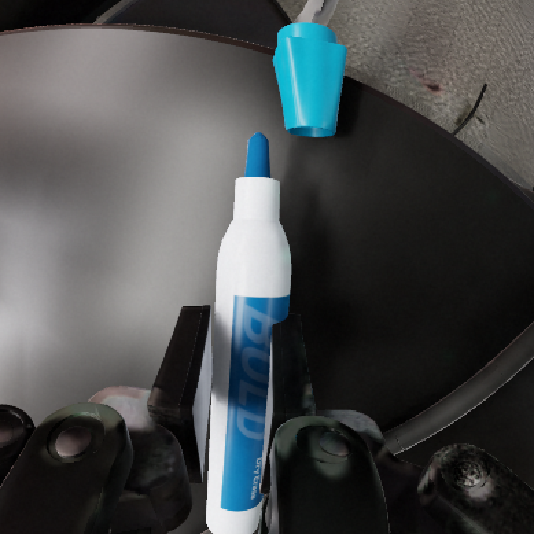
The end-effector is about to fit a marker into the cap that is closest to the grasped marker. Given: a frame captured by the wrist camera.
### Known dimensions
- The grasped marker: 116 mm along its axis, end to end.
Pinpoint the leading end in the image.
[258, 133]
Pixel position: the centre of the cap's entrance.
[310, 132]
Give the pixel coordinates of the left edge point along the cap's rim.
[288, 130]
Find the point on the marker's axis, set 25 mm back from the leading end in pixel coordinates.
[255, 236]
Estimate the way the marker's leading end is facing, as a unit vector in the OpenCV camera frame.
[0.03, -0.96, -0.26]
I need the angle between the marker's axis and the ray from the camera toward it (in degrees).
71
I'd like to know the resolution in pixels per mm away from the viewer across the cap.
0.9
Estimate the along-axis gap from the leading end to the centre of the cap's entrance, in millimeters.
2.0
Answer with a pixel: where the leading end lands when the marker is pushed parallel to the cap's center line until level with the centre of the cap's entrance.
[258, 125]
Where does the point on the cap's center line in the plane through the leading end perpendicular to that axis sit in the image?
[310, 139]
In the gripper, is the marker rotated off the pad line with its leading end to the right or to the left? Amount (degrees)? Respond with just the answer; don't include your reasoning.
2° right
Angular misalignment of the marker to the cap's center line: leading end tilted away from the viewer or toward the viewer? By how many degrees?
7° away
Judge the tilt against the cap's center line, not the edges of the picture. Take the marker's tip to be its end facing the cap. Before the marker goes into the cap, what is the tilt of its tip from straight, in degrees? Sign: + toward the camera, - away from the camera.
-7°
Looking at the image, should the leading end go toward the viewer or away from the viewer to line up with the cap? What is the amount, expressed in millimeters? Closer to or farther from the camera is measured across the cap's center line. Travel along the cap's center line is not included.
5.2 mm away
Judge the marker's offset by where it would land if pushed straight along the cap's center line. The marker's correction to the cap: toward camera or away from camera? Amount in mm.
Away from camera, 5.2 mm.
